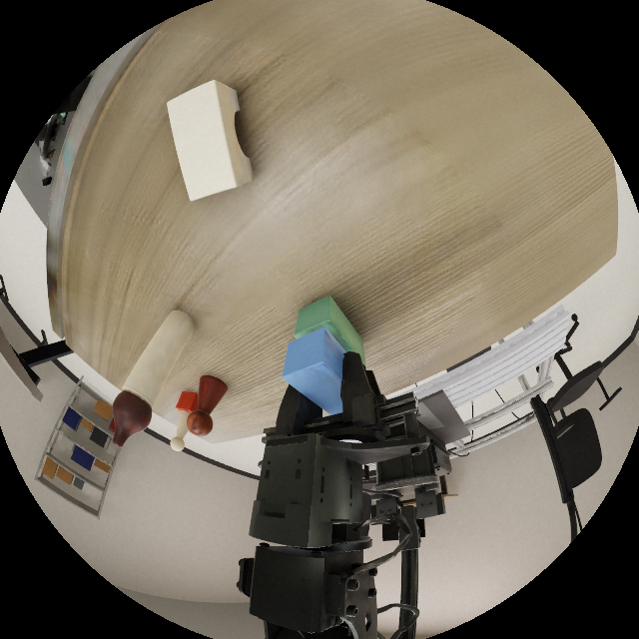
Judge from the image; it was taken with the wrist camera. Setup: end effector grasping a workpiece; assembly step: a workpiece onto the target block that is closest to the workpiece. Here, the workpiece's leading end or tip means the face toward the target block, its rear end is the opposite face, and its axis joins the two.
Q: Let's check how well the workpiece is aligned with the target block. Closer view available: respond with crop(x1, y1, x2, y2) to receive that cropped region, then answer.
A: crop(230, 270, 390, 430)
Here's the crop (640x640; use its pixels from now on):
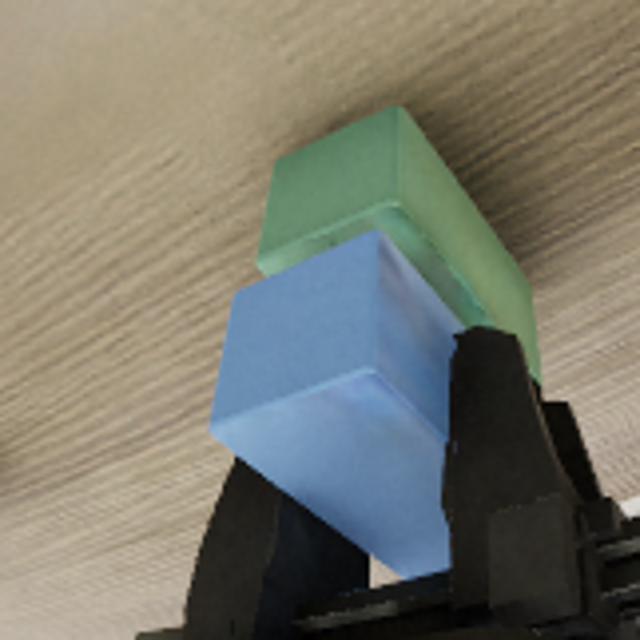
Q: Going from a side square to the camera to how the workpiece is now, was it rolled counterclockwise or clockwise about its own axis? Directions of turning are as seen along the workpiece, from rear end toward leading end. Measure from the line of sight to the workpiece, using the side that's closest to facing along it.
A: counterclockwise
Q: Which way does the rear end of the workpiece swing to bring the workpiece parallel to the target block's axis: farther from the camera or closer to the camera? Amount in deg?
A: 0°
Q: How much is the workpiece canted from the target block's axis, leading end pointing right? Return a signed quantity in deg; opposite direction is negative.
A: 0
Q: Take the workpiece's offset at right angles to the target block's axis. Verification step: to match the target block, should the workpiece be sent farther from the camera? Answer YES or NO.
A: YES
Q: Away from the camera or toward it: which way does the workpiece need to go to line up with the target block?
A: away
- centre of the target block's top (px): [408, 333]
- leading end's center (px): [403, 365]
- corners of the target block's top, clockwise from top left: [247, 266], [387, 198], [549, 389], [424, 435]
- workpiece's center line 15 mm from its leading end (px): [402, 436]
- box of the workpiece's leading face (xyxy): [229, 221, 551, 469]
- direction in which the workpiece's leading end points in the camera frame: [0.04, -0.65, 0.76]
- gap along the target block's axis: 10.9 mm
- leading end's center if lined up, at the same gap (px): [408, 379]
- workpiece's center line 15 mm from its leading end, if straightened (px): [402, 436]
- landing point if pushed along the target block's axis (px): [404, 318]
